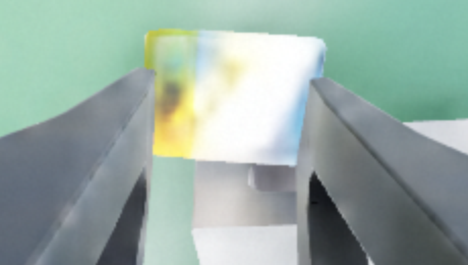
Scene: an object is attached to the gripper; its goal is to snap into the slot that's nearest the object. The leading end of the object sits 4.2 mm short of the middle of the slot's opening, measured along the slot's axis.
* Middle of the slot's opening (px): [335, 173]
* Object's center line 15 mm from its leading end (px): [231, 77]
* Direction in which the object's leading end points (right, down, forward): [-0.03, 0.75, 0.66]
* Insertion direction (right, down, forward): [0.15, 0.60, 0.78]
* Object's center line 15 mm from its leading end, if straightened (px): [212, 93]
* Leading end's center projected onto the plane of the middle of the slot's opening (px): [226, 173]
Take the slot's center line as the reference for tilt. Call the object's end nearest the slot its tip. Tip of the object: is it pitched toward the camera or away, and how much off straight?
Toward, 11°
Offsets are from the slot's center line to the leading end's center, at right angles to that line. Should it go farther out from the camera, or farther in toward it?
Farther in toward the camera, 1.8 mm.
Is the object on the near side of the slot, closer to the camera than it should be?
No
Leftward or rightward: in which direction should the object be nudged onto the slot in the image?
Rightward
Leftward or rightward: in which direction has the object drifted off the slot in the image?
Leftward
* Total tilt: 15°
